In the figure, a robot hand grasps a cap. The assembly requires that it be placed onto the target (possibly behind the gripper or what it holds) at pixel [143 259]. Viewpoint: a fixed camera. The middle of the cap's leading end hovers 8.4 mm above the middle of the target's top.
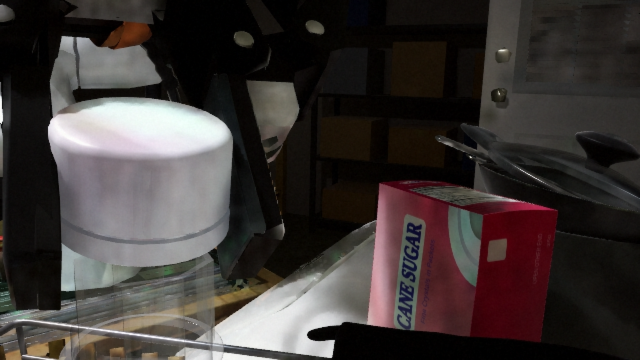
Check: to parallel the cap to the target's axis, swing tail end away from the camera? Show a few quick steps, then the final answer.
Lower end at (143, 220)
10 mm back along its center line: (144, 172)
If it were straight, that would be at (141, 167)
The difference has a component of 2.5 px toward the camera
At about 0.93 px/mm, that's 2.5 / 0.93 = 2.7 mm
Its tail end leans asin(2.7 / 10) = 16° that way, so its lower end points away from the camera
Final answer: Yes

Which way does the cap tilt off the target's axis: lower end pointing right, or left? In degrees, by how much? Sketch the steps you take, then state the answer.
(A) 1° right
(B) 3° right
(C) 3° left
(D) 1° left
Lower end at (143, 220)
10 mm back along its center line: (144, 172)
If it were straight, that would be at (141, 167)
The difference has a component of 3.0 px right
At about 5.78 px/mm, that's 3.0 / 5.78 = 0.5 mm
Its tail end leans asin(0.5 / 10) = 3° that way, so its lower end points left
Final answer: C
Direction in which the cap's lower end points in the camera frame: [-0.16, 0.90, 0.41]
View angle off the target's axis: 71°
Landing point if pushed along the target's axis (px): (145, 262)
